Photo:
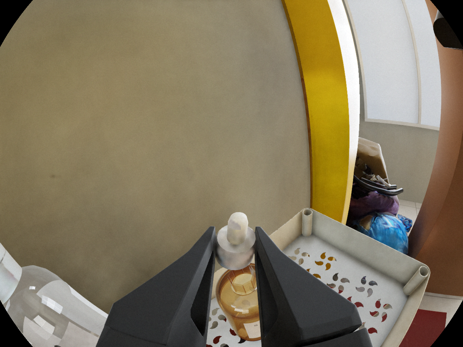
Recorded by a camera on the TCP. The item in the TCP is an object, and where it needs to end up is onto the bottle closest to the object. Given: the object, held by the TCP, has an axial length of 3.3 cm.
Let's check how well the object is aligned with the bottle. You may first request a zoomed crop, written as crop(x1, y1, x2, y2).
crop(170, 217, 300, 347)
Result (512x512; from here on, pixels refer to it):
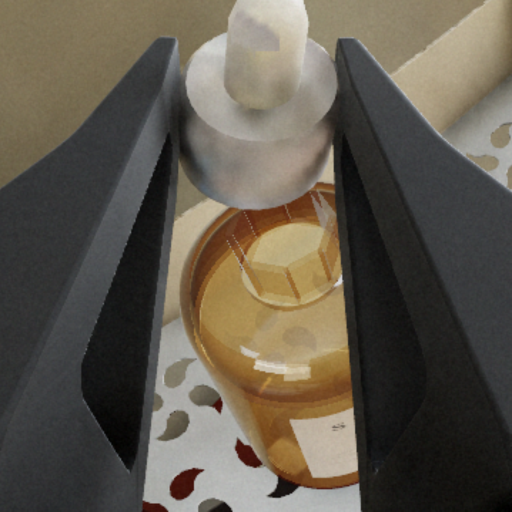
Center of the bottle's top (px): [280, 225]
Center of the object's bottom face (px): [254, 144]
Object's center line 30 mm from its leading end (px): [253, 19]
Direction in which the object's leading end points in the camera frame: [0.01, 0.86, 0.52]
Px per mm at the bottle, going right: 5.7
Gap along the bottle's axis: 19.3 mm
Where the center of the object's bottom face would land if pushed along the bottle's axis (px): [277, 207]
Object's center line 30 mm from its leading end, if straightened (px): [206, 9]

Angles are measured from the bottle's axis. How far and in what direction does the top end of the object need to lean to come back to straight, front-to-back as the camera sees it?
8° away from the camera

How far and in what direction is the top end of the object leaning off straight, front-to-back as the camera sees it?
8° toward the camera

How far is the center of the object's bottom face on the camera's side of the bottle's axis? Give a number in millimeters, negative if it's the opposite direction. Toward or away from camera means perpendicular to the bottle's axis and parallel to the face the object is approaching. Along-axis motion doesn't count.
-4.0

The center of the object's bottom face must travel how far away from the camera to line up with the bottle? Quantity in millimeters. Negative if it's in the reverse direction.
-4.0

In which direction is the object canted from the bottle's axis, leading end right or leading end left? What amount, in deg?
Left, 10 degrees
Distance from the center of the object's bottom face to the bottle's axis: 4.1 mm
